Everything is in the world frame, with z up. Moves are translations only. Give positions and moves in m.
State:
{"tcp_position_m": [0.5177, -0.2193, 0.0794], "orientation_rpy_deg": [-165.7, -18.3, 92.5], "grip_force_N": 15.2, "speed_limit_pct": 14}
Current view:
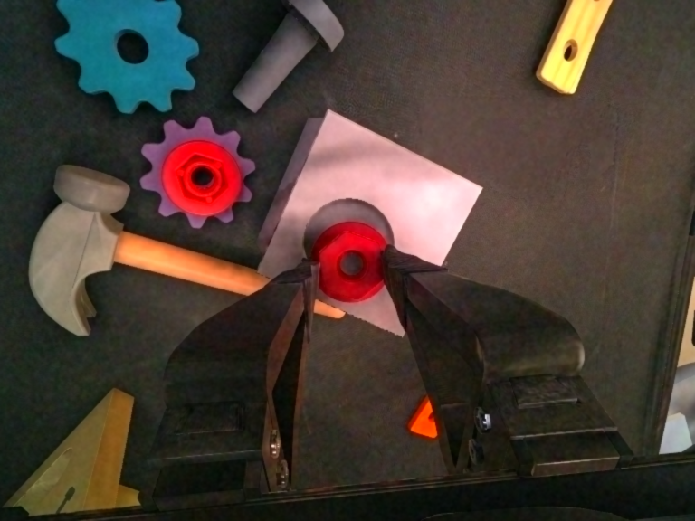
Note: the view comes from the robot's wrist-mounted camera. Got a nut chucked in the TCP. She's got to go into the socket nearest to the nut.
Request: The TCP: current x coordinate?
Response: 0.5177 m
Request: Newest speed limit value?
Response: 14%
